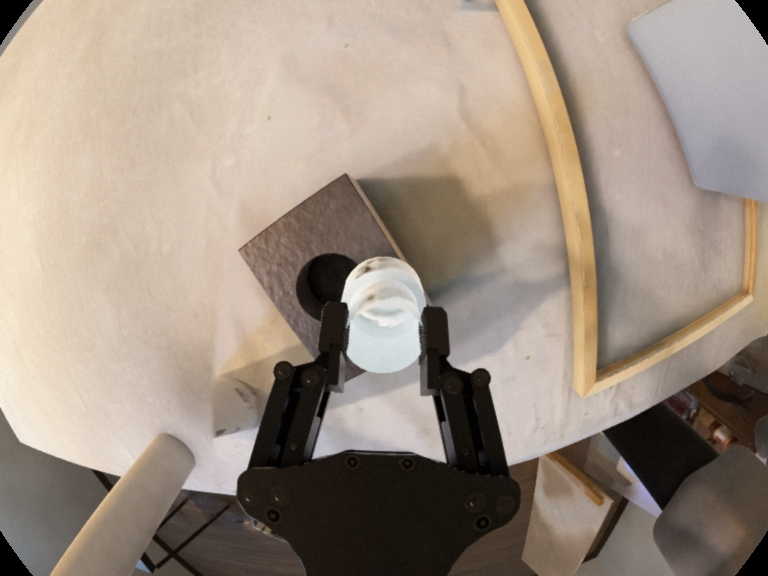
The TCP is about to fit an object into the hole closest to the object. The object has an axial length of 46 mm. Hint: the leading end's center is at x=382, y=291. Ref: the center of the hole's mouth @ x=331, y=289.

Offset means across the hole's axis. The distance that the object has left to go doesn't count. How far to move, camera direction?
11.4 mm away from the camera.

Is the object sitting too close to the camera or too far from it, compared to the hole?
Too close

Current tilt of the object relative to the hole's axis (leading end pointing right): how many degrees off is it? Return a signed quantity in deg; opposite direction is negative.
-3

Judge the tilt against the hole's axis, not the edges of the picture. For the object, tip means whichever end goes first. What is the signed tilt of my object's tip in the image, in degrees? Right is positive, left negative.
-3°

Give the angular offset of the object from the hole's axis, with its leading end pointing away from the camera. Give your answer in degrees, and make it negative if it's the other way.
-8

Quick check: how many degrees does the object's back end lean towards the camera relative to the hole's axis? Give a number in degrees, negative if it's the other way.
-8

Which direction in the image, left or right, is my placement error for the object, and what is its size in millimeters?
Right, 25.5 mm

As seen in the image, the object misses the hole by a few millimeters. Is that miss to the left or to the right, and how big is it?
To the right, 25.5 mm
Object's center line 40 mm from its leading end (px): x=382, y=335
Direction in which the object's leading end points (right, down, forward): [0.00, -0.41, 0.91]
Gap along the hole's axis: 10.5 mm
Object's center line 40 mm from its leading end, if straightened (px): x=381, y=321
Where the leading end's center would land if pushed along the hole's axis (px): x=383, y=285
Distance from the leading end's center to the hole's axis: 27.9 mm
